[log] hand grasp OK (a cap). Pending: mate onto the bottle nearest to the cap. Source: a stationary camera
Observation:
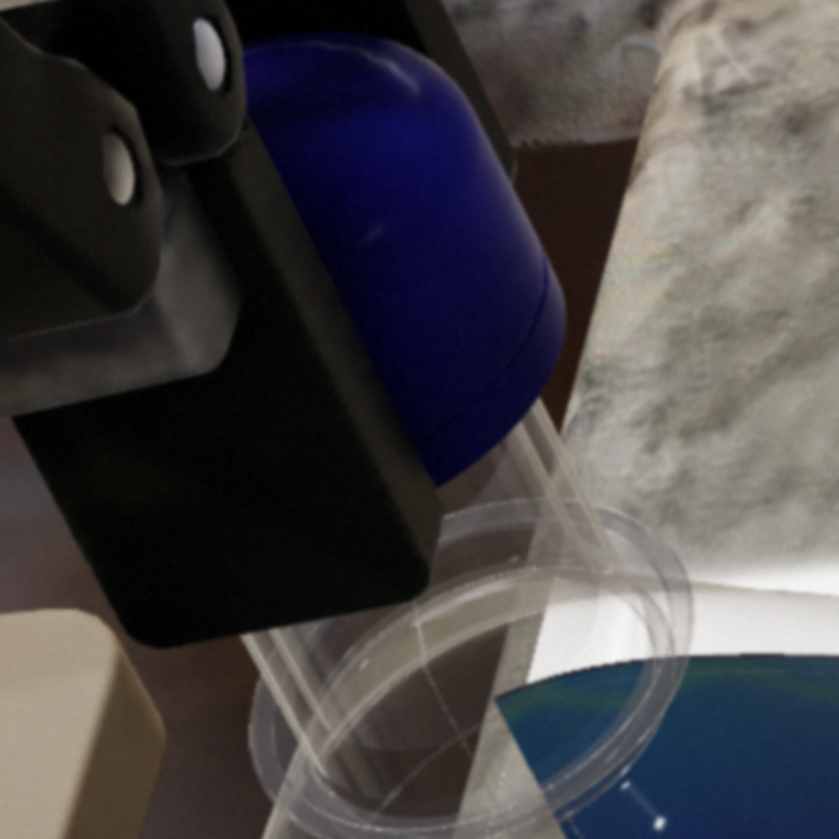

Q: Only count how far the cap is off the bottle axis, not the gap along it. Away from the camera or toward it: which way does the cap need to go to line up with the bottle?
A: away
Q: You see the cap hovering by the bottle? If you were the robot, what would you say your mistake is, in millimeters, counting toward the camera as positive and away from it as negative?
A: +1.3 mm
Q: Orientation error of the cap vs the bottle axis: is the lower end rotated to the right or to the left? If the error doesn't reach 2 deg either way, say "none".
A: none
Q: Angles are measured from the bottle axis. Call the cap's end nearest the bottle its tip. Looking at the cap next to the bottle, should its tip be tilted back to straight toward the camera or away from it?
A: Its tip should be tilted back away from the camera.
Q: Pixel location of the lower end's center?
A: (349, 383)
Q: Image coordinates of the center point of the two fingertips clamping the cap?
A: (335, 416)
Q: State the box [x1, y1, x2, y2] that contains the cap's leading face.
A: [134, 230, 568, 542]
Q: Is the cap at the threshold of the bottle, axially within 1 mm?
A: No
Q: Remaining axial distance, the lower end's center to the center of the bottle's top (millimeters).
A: 7.2 mm
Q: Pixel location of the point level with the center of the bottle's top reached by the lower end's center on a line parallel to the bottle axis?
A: (388, 458)
